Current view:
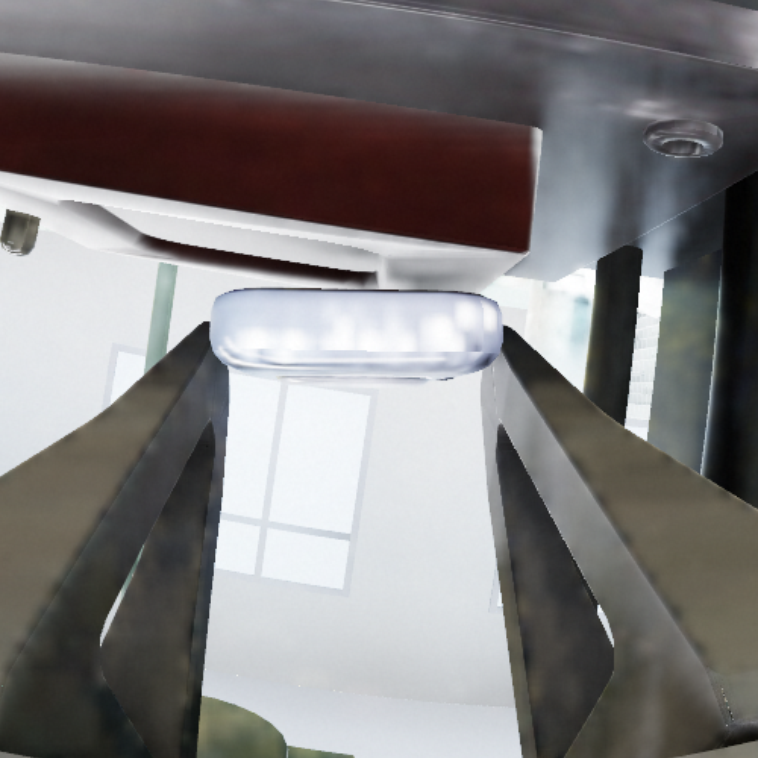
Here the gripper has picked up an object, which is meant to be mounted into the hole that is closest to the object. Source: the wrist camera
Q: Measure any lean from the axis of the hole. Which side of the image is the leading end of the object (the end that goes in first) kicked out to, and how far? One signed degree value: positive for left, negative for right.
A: 8°
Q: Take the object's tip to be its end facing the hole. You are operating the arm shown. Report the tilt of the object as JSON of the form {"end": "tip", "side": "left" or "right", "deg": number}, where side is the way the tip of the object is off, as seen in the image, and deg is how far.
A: {"end": "tip", "side": "left", "deg": 8}
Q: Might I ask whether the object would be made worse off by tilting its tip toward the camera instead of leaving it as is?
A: No
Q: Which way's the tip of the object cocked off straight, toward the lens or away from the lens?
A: Away
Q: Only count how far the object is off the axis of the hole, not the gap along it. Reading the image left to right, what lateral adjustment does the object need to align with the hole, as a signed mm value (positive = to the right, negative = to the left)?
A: -19.1 mm
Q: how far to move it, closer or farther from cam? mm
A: farther, 8.2 mm
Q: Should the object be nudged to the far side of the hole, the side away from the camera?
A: Yes
